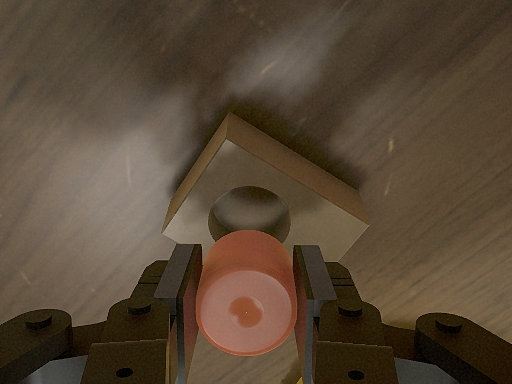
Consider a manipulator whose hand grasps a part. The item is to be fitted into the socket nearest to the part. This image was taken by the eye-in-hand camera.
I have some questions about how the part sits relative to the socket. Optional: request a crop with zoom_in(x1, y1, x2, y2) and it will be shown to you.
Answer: zoom_in(90, 124, 350, 384)
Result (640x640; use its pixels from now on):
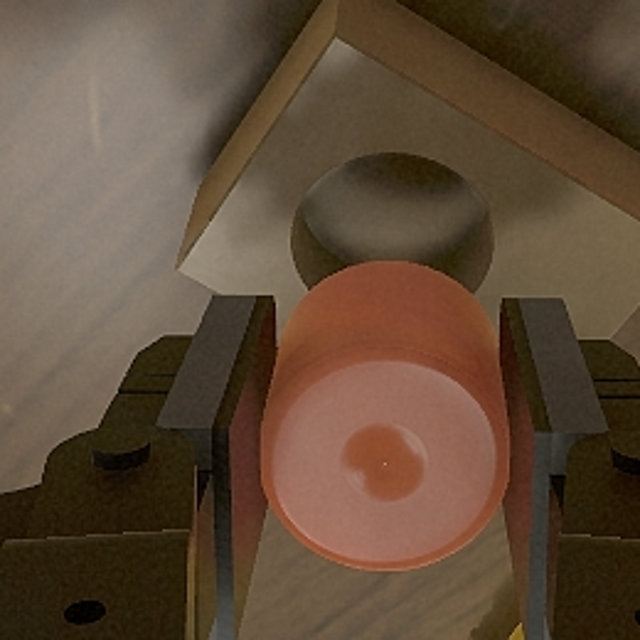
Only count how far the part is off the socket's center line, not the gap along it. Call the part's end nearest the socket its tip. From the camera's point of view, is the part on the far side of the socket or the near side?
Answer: The far side
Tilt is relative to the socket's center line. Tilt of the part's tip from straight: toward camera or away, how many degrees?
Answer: Away, 11°
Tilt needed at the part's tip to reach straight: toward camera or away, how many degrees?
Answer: Toward, 11°
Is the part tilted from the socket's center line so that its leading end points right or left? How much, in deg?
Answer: 1° right
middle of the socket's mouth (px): [392, 244]
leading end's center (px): [389, 365]
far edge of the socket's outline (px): [390, 329]
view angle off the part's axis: 24°
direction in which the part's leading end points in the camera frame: [0.01, -0.27, 0.96]
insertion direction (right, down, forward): [0.00, -0.45, 0.89]
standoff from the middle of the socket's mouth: 25.9 mm
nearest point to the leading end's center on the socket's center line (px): [389, 352]
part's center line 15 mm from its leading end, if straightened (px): [387, 443]
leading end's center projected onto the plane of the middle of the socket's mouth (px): [392, 256]
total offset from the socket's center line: 2.0 mm
